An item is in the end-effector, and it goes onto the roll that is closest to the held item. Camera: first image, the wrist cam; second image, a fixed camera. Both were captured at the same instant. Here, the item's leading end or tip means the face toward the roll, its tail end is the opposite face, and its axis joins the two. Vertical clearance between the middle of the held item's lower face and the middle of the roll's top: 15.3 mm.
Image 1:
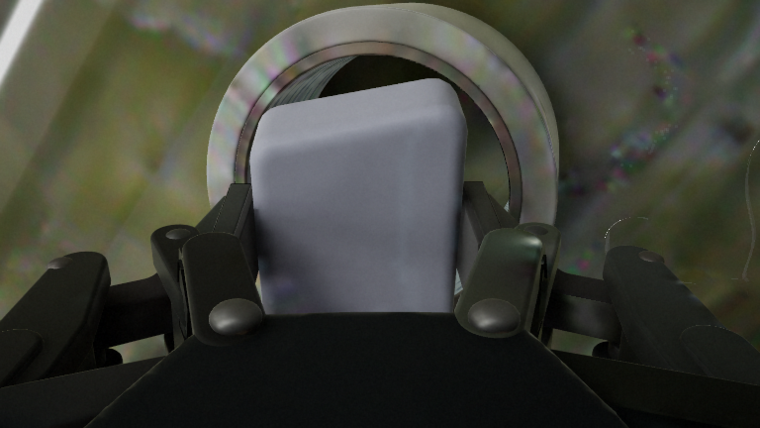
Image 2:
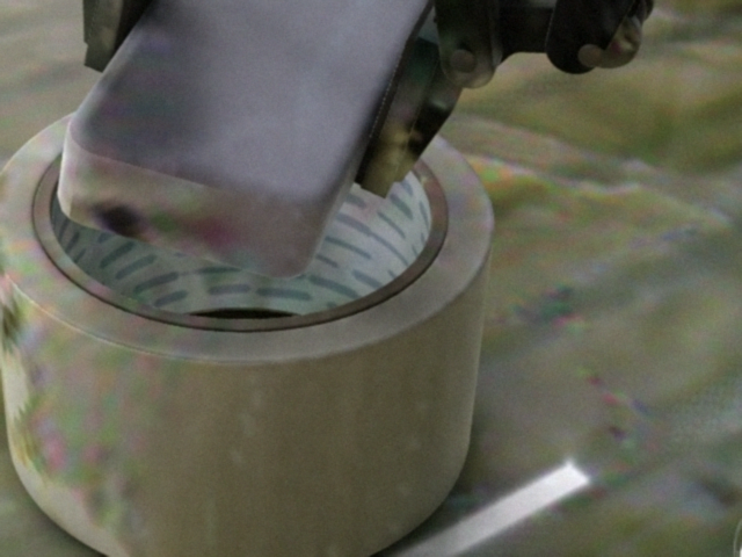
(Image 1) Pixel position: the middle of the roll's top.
(372, 192)

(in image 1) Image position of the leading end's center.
(358, 209)

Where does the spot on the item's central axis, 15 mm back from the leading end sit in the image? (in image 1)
(358, 239)

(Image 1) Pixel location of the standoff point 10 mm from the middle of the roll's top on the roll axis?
(363, 201)

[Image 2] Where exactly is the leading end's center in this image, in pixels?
(242, 137)

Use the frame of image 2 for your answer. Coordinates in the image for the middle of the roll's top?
(243, 202)

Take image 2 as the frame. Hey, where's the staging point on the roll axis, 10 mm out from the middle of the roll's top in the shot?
(243, 159)

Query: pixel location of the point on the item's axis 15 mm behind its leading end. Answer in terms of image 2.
(256, 84)

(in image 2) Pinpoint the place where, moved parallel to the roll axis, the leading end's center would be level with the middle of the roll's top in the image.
(242, 203)

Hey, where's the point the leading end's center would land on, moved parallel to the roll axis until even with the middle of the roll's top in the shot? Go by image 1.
(372, 194)

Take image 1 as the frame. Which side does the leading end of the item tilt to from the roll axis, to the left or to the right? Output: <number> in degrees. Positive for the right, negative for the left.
-15

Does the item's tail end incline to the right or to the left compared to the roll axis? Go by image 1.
Right

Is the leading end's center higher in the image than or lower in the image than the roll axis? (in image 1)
Lower

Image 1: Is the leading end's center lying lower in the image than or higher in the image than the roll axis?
Lower

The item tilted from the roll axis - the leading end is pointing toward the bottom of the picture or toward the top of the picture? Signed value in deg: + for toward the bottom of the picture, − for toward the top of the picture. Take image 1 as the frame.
-13

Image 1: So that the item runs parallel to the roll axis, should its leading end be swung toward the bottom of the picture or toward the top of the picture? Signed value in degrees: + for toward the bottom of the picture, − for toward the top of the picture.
13

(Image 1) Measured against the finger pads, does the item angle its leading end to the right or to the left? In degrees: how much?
0°
